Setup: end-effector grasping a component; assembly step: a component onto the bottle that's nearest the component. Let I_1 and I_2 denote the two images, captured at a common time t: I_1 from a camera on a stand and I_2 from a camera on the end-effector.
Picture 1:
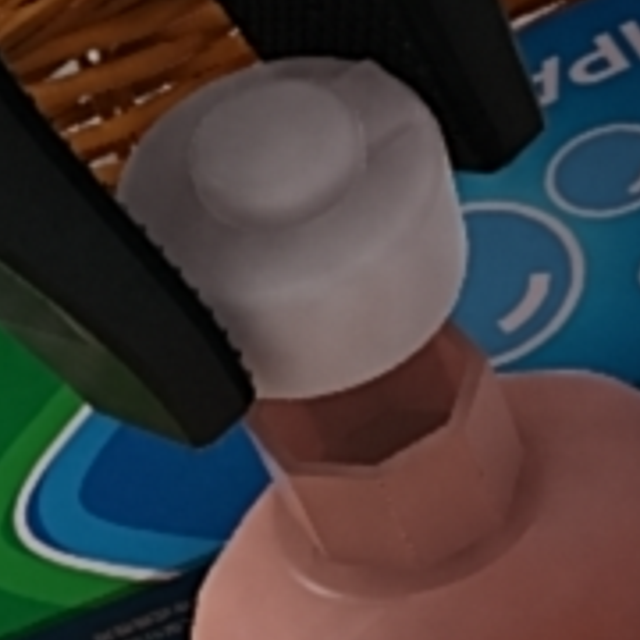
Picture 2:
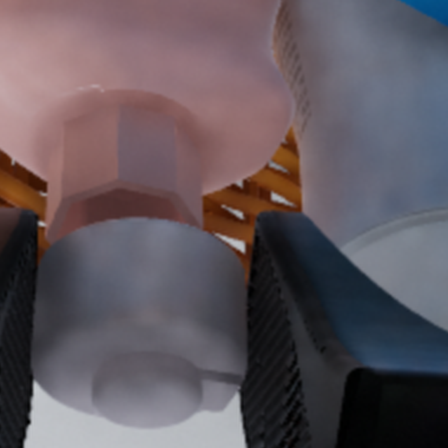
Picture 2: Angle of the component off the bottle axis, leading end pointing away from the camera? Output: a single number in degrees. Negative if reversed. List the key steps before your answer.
If it were straight, the component would be seen about 50° from end-on
It's seen about 58° from end-on
Its tail end leans 58 - 50 = 8° further from the camera, so its leading end points nearer to the camera
Answer: -8
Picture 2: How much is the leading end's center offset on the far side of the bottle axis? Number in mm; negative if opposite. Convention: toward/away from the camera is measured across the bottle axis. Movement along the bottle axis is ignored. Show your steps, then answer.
Picture 2: leading end at [141, 271], bottle at [123, 233]
Picture 1: leading end at [306, 279], bottle at [360, 389]
Let g be the gap along the axis, d the offset away from picture 2's camera, and s the offset to the right in picture 2
s ≈ 2.2 mm
In picture 2 it looks 4.7 mm out along the axis: 0.75 g + 0.66 d - 0.01 s = 4.7
In picture 1 it looks 10.4 mm out along the axis: 0.67 g - 0.64 d + 0.38 s = 10.4
Solving: g = 10.1 mm, d = -4.3 mm
Answer: -4.3
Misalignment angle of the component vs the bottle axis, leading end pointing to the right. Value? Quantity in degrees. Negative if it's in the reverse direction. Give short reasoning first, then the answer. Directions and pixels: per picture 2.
Leading end at [141, 271]
10 mm back along its center line: [140, 342]
If it were straight, that would be at [142, 336]
The difference has a component of 2.0 px to the left
At about 8.49 px/mm, that's 2.0 / 8.49 = 0.2 mm
Its tail end leans asin(0.2 / 10) = 1° that way, so its leading end points to the right
Answer: 1
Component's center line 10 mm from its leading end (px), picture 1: [281, 208]
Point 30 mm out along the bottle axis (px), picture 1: [252, 151]
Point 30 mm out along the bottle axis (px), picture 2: [122, 426]
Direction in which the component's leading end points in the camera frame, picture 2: [-0.04, -0.84, 0.54]
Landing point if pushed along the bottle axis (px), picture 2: [141, 210]
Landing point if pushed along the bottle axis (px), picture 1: [339, 352]
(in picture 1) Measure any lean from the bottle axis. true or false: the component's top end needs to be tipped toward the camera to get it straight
false
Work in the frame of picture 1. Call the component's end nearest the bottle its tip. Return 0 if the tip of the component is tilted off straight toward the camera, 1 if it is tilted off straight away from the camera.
1
